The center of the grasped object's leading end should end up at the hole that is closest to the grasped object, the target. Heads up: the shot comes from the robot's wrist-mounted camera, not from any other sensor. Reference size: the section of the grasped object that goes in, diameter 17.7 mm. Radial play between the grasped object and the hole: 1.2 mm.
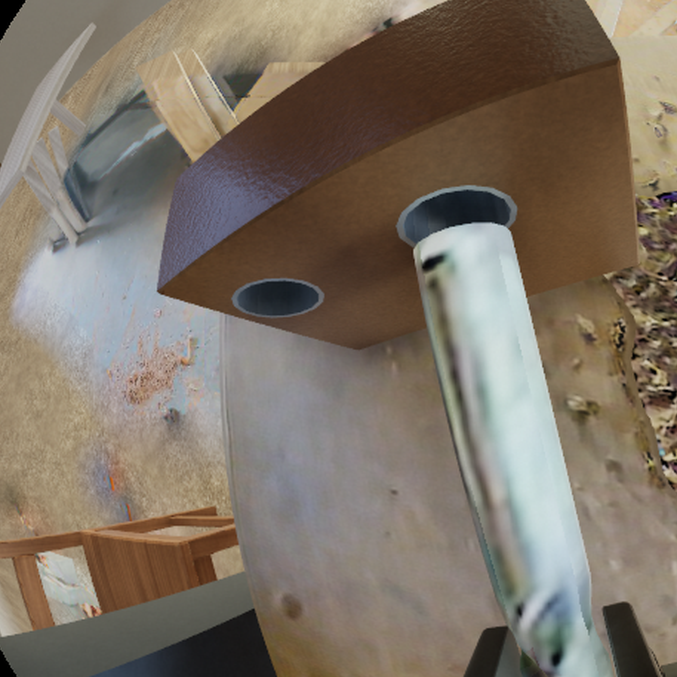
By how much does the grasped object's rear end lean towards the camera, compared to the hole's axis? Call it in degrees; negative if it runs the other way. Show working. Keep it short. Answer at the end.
If it were straight, the grasped object would be seen about 62° from end-on
It's seen about 70° from end-on
Its rear end leans 70 - 62 = 8° farther from the camera, so its leading end points closer to the camera
Answer: -8
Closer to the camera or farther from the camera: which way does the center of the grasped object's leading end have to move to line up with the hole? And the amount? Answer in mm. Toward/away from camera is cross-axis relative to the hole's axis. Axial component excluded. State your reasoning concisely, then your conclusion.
Leading end at [462, 243], hole at [457, 222]
Gap along the axis ≈ 4.9 mm
Pushed straight in, it lands at [458, 221]
Its miss has a component of 0.9 px closer to the camera
Scale that way ≈ 2.77 px/mm
Offset = 0.9 / 2.77 = 0.3 mm
Answer: Farther, 0.3 mm
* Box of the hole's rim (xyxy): [402, 189, 510, 248]
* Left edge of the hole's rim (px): [403, 232]
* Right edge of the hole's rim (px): [511, 213]
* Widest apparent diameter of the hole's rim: 108 px
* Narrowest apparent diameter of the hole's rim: 56 px
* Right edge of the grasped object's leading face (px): [510, 234]
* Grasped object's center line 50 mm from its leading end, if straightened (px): [519, 530]
